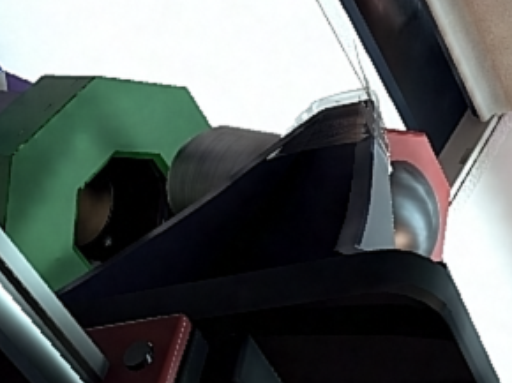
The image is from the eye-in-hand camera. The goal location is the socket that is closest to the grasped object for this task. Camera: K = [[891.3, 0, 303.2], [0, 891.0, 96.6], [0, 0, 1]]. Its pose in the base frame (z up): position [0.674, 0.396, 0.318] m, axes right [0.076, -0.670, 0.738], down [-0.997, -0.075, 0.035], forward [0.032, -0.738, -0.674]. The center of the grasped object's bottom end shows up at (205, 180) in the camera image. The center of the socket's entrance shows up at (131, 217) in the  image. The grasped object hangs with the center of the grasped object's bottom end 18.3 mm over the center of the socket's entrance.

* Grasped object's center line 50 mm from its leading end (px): (379, 222)
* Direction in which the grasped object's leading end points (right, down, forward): [-0.69, -0.08, 0.72]
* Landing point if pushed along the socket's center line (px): (153, 172)
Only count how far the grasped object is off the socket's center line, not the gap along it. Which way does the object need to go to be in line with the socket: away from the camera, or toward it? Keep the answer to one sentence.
It needs to go toward the camera.
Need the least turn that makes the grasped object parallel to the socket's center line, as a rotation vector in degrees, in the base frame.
[4, 3, 0]
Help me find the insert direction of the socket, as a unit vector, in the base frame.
[0.00, 0.00, -1.00]
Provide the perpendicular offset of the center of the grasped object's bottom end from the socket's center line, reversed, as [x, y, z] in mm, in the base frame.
[-10.1, 5.2, 0.0]
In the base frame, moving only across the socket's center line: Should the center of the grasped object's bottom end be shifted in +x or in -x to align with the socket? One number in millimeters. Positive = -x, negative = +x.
+10.1
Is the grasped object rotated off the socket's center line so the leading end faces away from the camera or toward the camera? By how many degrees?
Away, 3°
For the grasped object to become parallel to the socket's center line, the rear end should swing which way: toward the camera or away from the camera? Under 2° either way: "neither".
Away
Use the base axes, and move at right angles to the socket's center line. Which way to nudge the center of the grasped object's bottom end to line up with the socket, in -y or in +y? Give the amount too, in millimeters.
+y, 5.2 mm
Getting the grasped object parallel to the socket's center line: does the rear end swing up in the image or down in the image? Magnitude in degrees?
Up, 3°
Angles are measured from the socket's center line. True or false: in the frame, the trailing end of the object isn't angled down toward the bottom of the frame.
False
